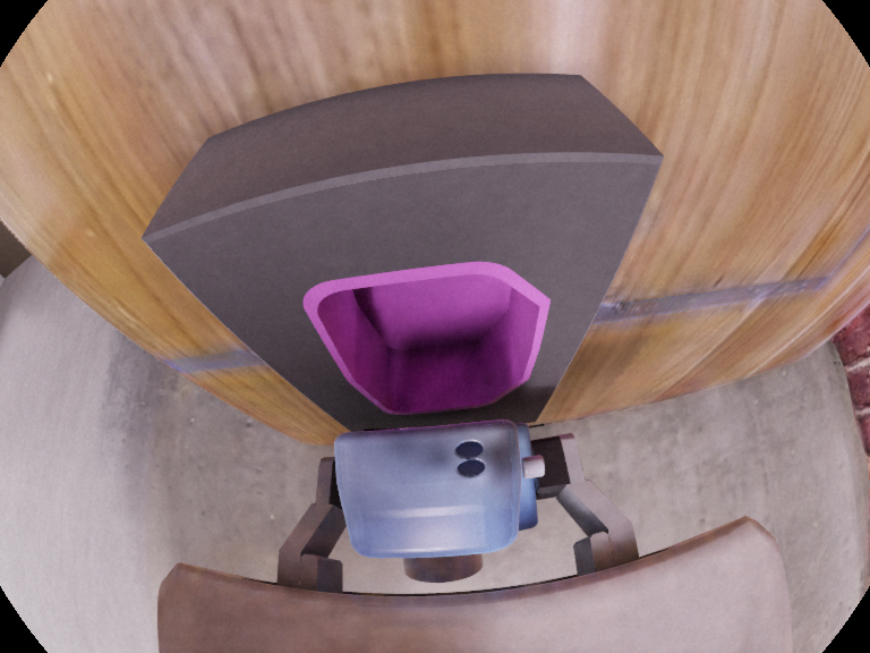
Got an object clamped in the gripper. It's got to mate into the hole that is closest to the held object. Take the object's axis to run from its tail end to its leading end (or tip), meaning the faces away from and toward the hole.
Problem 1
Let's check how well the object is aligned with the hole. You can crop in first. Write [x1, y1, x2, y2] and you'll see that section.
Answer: [160, 100, 690, 630]
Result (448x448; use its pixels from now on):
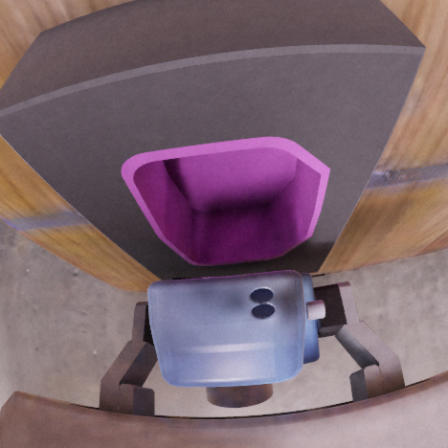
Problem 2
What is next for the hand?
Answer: Tilt the object's tail end 13° nearer to the camera, pivoting on its leading end. Move the object 16.0 mm nearer to the camera. Then slide it straight in.
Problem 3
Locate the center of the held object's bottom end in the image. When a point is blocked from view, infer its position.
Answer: (239, 277)
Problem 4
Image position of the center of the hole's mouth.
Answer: (236, 225)
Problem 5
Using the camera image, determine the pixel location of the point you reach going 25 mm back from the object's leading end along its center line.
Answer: (245, 339)
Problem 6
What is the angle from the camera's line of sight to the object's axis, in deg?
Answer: 88
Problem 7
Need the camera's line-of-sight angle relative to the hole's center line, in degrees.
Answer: 66
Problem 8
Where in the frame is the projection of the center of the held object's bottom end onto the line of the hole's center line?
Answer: (239, 265)
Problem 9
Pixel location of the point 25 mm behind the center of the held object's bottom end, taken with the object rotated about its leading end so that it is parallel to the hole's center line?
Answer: (245, 340)
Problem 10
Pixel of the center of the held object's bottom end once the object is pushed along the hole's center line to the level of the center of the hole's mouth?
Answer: (237, 241)
